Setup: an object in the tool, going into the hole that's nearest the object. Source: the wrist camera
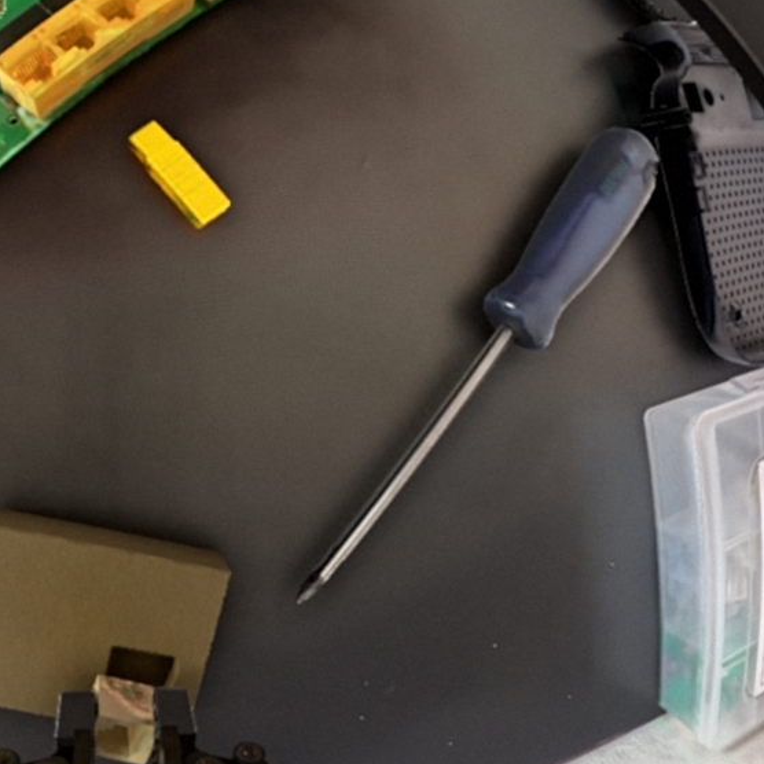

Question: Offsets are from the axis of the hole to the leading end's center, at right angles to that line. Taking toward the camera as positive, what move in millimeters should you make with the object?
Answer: 4.4 mm
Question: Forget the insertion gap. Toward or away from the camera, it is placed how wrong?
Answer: Too far away from the camera
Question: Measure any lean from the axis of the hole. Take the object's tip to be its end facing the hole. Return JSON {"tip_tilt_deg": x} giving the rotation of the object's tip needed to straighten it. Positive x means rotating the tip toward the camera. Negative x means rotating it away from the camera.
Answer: {"tip_tilt_deg": -13}
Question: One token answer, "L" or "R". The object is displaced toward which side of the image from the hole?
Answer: L
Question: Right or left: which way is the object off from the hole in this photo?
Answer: It's off to the left.
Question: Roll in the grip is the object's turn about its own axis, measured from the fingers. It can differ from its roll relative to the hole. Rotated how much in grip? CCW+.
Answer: -19°
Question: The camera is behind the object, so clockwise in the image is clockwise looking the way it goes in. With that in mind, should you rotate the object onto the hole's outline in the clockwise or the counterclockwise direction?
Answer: Rotate it in the counterclockwise direction.
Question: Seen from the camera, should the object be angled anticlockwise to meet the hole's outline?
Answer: Yes
